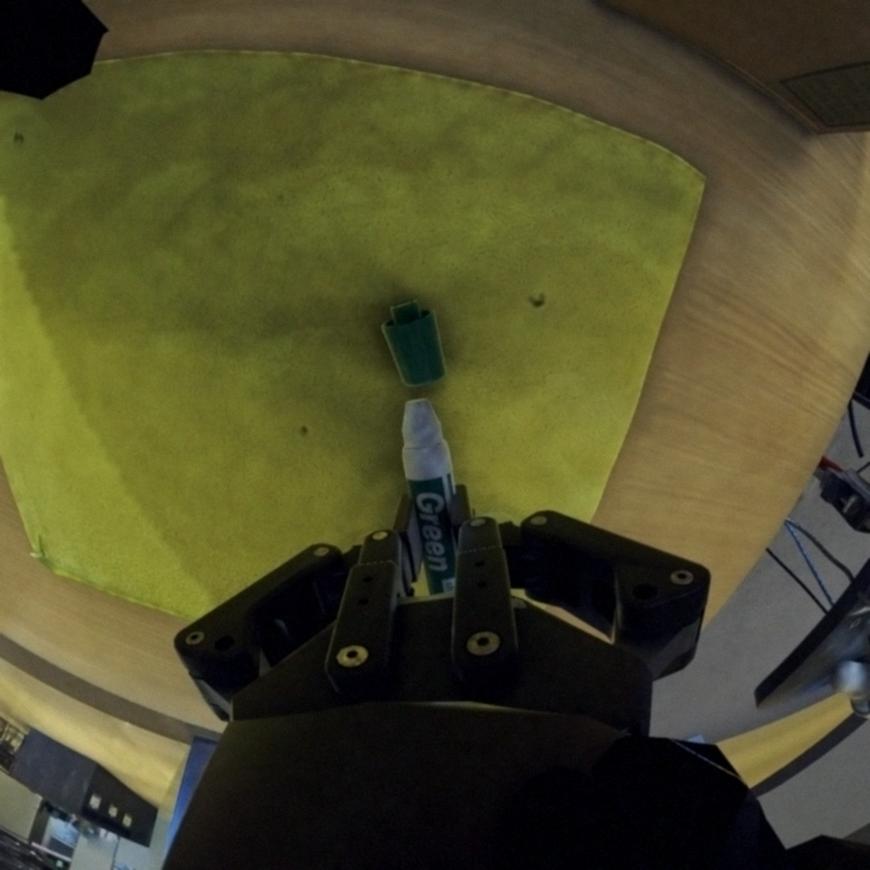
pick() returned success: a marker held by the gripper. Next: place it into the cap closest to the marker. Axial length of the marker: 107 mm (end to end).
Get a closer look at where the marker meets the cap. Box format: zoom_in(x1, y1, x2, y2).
zoom_in(330, 340, 500, 510)
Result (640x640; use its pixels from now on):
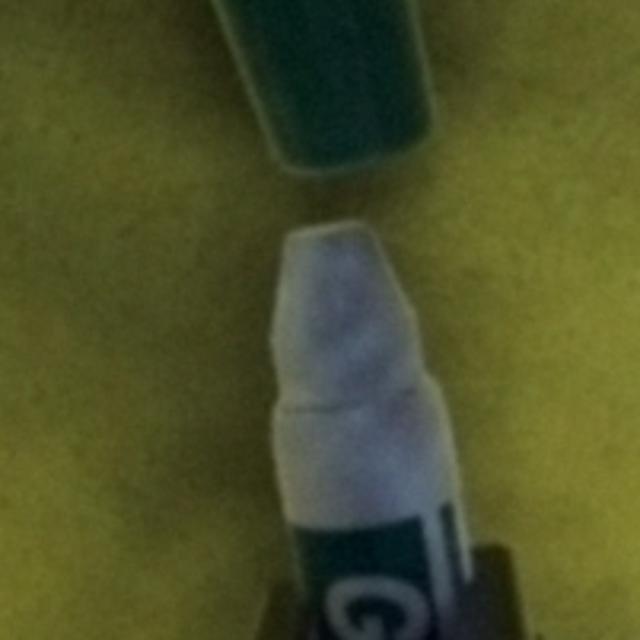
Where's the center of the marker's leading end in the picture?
(326, 228)
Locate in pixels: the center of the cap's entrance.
(357, 140)
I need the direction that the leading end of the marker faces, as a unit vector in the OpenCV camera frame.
[-0.16, -0.97, -0.19]
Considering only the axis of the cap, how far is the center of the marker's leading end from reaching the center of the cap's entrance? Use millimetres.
7 mm
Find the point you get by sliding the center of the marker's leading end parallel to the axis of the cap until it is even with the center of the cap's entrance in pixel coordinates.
(305, 161)
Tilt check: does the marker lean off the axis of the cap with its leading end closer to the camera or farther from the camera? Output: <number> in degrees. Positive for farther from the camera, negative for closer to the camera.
16
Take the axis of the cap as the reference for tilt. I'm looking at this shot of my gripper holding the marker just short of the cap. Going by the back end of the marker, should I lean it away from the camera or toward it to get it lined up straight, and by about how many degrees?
Away from the camera, 16°
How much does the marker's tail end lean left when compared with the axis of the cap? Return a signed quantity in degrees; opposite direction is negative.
7
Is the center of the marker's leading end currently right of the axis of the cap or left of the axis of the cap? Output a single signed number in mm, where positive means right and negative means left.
-5
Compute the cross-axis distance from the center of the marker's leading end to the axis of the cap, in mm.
6 mm
